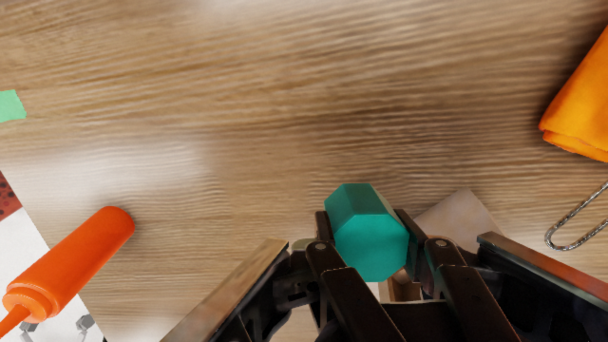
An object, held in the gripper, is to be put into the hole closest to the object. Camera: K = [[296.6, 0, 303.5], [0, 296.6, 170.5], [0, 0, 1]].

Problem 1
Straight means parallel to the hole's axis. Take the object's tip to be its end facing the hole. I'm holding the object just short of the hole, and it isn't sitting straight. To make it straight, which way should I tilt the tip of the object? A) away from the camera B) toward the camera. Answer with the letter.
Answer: B

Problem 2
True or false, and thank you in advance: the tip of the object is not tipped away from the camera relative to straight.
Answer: False

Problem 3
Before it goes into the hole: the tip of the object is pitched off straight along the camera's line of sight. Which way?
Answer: Away from the lens

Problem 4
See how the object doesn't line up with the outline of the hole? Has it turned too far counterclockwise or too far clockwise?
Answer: counterclockwise

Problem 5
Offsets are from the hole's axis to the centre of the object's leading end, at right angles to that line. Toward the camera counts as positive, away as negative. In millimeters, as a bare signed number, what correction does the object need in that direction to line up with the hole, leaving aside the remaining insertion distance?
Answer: -2.4
